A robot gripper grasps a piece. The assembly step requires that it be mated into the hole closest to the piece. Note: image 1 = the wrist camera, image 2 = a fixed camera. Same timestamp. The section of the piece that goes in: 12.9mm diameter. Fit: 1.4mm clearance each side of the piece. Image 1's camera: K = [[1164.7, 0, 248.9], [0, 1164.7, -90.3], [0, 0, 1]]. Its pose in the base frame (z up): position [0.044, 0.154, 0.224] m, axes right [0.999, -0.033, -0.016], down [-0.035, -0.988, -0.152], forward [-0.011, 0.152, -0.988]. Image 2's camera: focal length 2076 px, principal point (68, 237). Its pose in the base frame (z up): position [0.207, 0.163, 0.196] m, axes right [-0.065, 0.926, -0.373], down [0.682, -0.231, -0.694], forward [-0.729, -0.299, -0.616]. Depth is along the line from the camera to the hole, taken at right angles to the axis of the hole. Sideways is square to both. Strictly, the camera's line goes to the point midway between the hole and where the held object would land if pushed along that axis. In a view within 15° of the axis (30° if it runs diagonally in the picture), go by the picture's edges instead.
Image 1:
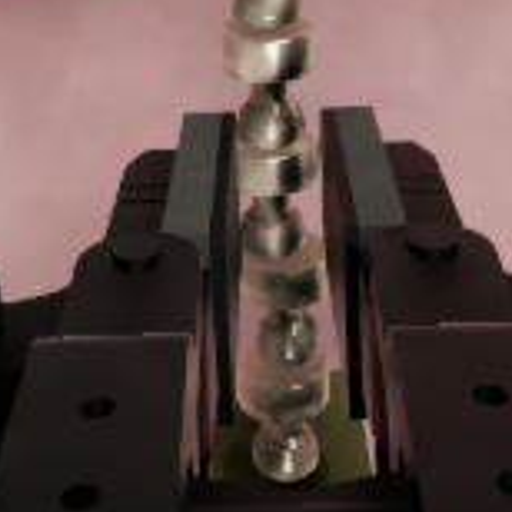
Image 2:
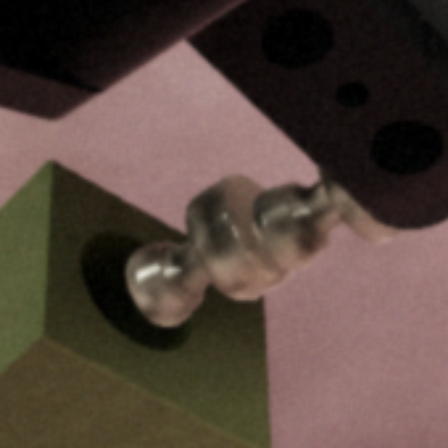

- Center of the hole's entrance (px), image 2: (137, 290)
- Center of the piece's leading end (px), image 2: (145, 294)

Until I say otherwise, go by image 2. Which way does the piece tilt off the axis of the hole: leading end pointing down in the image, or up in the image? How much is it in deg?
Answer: Up, 10°

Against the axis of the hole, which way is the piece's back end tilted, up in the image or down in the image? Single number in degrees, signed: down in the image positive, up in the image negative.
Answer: 10
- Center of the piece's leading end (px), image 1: (286, 465)

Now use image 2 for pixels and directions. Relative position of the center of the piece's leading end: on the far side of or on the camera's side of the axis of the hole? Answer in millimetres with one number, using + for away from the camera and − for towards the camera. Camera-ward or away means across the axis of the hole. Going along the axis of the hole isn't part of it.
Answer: -1.5

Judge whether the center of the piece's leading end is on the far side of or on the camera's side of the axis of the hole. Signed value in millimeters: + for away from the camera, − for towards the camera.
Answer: -1.5
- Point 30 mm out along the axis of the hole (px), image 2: (316, 130)
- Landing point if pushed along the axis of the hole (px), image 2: (137, 302)
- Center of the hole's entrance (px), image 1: (274, 474)
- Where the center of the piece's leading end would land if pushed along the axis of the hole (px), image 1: (286, 473)
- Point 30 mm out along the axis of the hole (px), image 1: (267, 308)
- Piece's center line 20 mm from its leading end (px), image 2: (290, 209)
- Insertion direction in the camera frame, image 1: [0.04, 0.92, 0.39]

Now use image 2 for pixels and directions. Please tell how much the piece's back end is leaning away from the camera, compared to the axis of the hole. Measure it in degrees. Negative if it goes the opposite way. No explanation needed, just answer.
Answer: 6

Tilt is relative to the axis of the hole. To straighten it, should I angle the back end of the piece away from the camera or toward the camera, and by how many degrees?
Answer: Toward the camera, 6 degrees
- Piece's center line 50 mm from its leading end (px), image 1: (273, 132)
